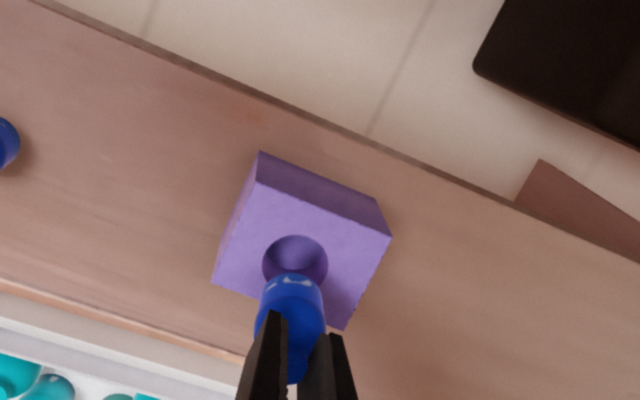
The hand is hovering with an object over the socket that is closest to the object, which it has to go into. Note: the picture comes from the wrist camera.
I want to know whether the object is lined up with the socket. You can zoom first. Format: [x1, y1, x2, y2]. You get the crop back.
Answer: [220, 190, 410, 380]
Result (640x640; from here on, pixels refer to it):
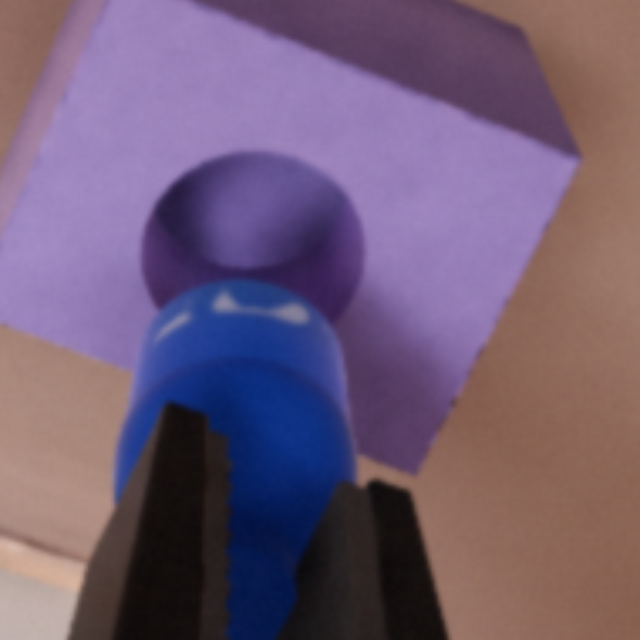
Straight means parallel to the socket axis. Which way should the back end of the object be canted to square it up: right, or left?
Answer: It should be canted right.
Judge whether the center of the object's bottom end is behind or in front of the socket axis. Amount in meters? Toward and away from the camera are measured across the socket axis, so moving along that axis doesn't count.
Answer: Behind, 0.0053 m
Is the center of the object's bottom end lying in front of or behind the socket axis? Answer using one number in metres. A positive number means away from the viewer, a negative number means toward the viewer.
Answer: 0.0053
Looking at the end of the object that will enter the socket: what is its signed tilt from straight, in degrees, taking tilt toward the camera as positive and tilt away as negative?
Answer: 5°
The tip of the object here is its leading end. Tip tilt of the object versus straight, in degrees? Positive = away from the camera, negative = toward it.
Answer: -5°
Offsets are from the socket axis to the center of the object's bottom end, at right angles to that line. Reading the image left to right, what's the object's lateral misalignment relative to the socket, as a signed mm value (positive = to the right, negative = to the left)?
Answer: -2.2 mm
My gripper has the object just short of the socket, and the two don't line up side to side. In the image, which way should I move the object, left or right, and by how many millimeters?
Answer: Right, 2.2 mm
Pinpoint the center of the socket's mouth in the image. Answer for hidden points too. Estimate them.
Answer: (253, 255)
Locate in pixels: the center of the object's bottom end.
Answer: (239, 365)
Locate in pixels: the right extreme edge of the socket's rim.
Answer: (365, 249)
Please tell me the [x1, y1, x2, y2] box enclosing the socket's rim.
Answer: [140, 151, 365, 355]
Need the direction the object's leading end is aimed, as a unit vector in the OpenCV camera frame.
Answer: [-0.02, -0.42, 0.91]
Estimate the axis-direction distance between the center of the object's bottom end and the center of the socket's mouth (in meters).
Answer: 0.0176 m
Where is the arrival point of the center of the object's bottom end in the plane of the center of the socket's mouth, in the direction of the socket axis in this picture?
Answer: (237, 295)
